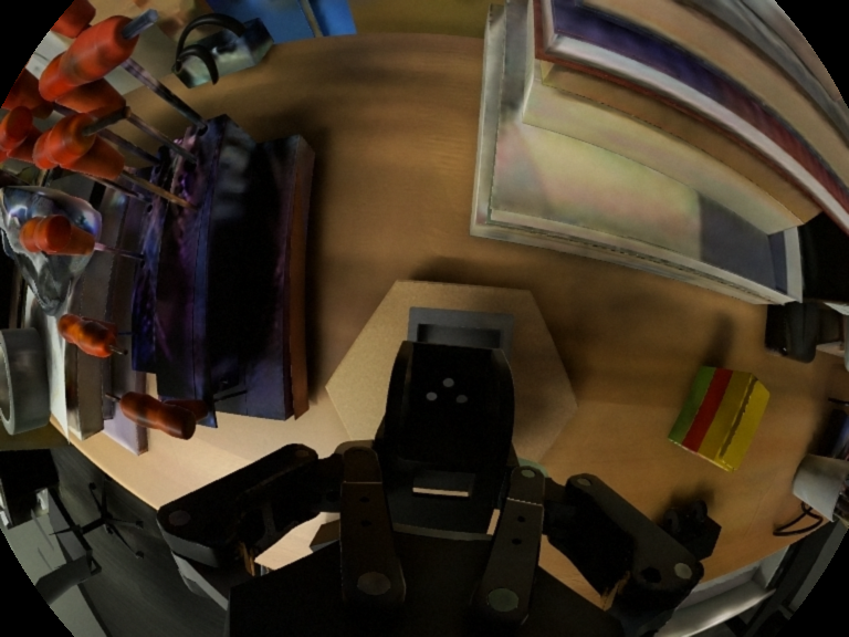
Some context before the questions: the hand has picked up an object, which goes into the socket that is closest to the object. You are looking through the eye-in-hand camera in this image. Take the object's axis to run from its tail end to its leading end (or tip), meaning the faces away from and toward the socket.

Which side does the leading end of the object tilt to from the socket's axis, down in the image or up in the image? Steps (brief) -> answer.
Leading end at [443, 424]
30 mm back along its center line: [441, 461]
If it were straight, that would be at [443, 446]
The difference has a component of 15.7 px down in the image
At about 2.27 px/mm, that's 15.7 / 2.27 = 6.9 mm
Its tail end leans asin(6.9 / 30) = 13° that way, so its leading end points up in the image
Answer: Up
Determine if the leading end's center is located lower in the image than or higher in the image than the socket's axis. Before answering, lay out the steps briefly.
Leading end at [443, 424], socket at [454, 401]
Gap along the axis ≈ 29.1 mm
Pushed straight in, it lands at [443, 409]
Its miss has a component of 8.3 px down in the image
Scale that way ≈ 1.69 px/mm
Offset = 8.3 / 1.69 = 4.9 mm
Answer: Lower
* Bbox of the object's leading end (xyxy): [393, 339, 502, 489]
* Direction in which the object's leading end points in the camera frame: [0.07, -0.20, 0.98]
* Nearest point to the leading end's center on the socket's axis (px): [456, 414]
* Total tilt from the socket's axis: 13°
